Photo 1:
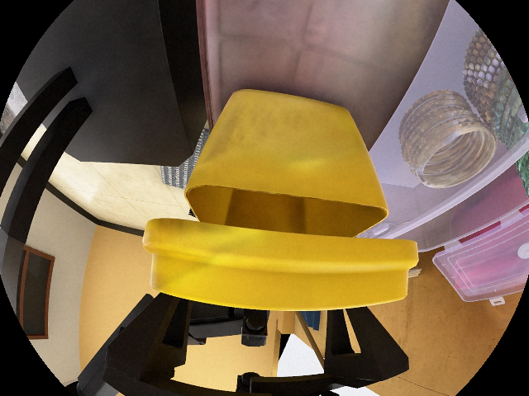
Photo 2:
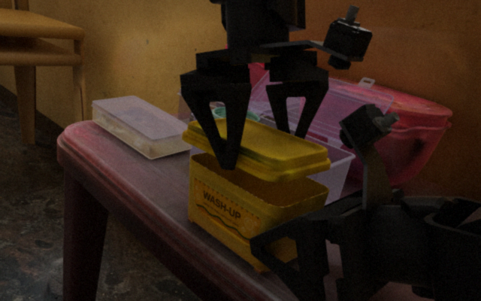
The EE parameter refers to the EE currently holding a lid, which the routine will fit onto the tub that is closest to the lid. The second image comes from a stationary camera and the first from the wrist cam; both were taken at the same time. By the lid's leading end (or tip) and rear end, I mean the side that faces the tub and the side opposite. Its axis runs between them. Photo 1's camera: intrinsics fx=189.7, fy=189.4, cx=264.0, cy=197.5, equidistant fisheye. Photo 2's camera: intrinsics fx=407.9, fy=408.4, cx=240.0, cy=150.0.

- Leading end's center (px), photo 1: [269, 270]
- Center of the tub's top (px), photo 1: [273, 242]
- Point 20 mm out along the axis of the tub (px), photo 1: [270, 274]
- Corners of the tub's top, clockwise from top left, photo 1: [173, 177], [401, 207], [305, 261], [217, 253]
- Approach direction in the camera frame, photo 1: [0.08, -0.88, 0.46]
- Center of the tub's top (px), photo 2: [257, 172]
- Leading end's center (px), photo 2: [252, 152]
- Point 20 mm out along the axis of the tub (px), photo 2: [260, 153]
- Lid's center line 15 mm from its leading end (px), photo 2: [255, 137]
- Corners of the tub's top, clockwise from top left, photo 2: [183, 155], [242, 145], [335, 190], [278, 210]
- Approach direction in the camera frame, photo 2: [-0.15, 0.93, 0.33]
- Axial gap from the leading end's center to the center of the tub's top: 18.5 mm
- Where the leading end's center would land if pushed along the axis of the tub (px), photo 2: [249, 169]
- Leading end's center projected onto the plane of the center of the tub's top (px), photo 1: [271, 239]

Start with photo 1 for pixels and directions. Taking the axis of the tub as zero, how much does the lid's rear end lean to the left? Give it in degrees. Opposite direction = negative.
0

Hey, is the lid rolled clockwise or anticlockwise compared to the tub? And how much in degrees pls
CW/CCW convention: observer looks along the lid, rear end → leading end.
Clockwise, 1 degree

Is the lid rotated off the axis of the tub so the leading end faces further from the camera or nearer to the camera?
Further

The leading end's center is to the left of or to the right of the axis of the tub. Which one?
Left

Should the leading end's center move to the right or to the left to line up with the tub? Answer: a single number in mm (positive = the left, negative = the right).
-1.1

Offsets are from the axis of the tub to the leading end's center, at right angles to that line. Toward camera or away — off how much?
8.3 mm toward the camera.

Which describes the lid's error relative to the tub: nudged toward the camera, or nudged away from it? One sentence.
It's nudged toward the camera.

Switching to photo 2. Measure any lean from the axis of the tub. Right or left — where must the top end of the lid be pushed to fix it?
It must be pushed to the right.

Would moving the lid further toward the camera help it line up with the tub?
Yes

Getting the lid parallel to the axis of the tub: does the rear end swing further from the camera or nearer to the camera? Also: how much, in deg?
Nearer, 1 degree
